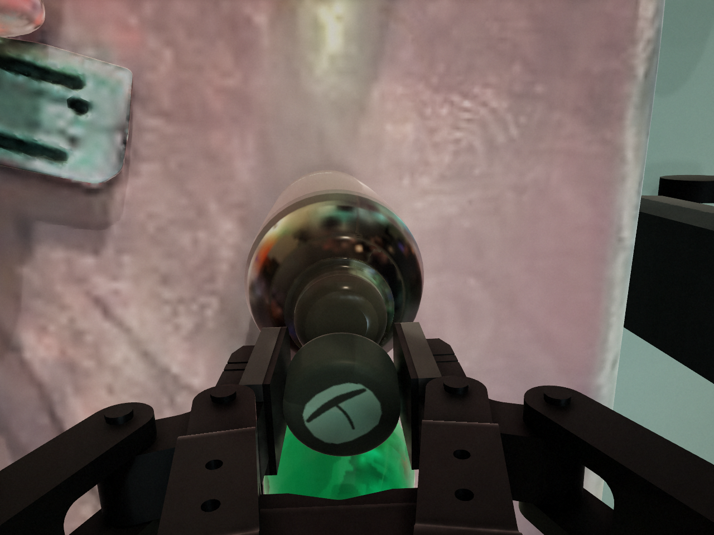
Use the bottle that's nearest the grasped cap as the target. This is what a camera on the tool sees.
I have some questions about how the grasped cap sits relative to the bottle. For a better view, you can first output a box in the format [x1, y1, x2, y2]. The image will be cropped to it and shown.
[230, 260, 470, 500]
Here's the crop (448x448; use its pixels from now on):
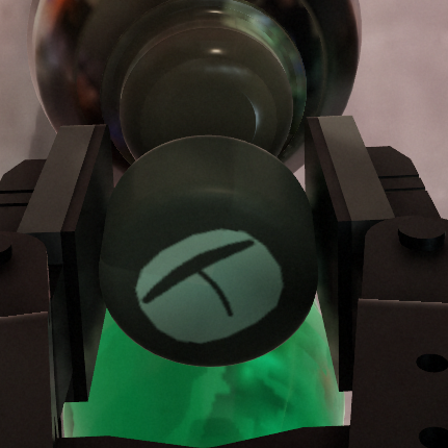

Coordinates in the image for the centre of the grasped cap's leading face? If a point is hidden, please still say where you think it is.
[210, 219]

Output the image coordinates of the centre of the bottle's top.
[209, 125]

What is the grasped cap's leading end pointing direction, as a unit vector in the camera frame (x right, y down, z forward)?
[-0.03, -0.39, 0.92]

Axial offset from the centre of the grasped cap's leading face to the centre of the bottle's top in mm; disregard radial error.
5.0 mm

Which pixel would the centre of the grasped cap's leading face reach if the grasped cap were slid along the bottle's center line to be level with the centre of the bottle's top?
[207, 204]

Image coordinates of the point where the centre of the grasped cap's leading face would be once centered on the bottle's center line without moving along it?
[212, 138]

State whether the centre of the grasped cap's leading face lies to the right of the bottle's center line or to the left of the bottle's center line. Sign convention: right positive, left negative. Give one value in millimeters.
-2.4

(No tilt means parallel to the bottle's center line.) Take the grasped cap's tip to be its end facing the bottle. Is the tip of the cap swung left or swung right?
It's swung right.

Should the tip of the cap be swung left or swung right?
It should be swung left.

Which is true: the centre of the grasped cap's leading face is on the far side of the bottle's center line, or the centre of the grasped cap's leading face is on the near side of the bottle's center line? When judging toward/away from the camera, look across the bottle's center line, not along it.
Far side

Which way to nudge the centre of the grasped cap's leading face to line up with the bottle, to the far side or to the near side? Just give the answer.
Near side

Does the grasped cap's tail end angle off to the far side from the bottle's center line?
Yes

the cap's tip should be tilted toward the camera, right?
no
